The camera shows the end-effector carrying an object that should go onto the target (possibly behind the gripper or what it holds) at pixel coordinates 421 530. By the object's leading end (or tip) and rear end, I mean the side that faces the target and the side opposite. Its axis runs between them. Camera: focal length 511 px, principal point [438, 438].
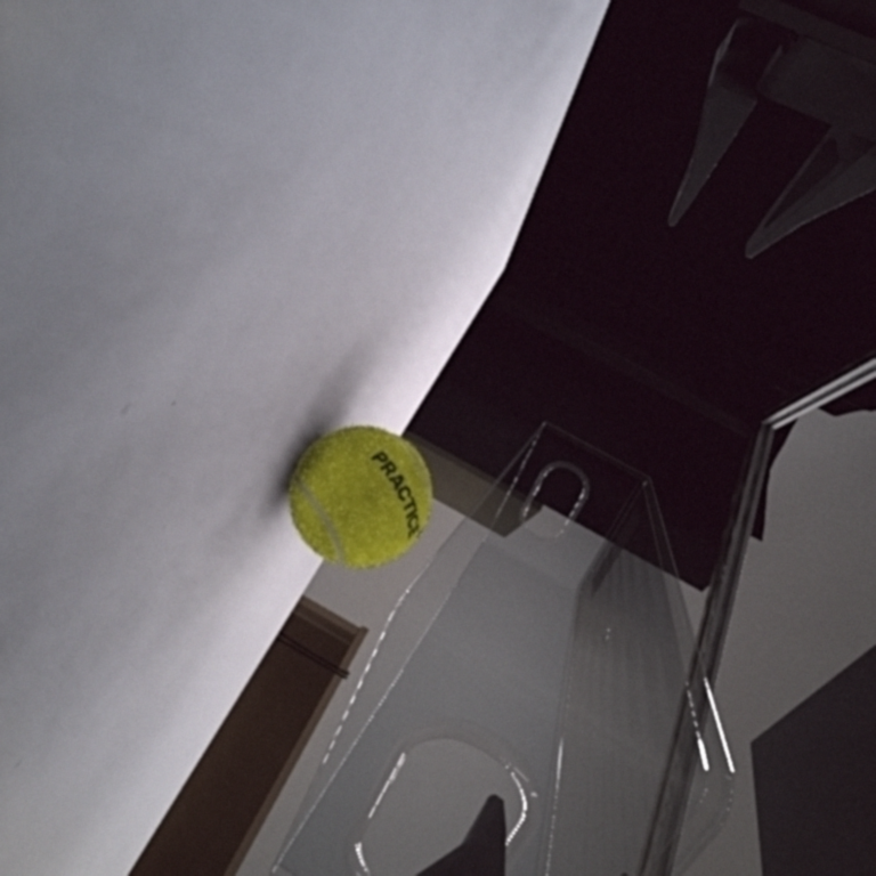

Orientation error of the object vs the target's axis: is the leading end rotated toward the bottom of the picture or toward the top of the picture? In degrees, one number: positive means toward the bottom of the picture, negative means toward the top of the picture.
-1
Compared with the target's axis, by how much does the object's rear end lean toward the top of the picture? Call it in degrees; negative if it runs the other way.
-1
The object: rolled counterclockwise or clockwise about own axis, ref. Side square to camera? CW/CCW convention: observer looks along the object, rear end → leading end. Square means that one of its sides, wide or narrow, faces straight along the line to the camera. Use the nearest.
counterclockwise
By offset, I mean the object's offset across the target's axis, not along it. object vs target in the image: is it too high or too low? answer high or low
high
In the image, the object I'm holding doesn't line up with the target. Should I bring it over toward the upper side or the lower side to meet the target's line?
lower
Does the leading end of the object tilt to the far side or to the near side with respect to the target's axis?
far side
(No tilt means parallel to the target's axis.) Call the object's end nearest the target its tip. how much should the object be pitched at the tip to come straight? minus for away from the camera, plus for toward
+9°
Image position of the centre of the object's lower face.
[465, 551]
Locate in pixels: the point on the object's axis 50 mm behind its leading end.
[565, 608]
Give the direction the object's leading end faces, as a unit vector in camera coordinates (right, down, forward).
[-0.87, -0.46, 0.21]
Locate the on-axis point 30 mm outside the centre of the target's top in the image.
[477, 561]
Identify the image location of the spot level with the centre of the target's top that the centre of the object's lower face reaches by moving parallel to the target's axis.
[423, 527]
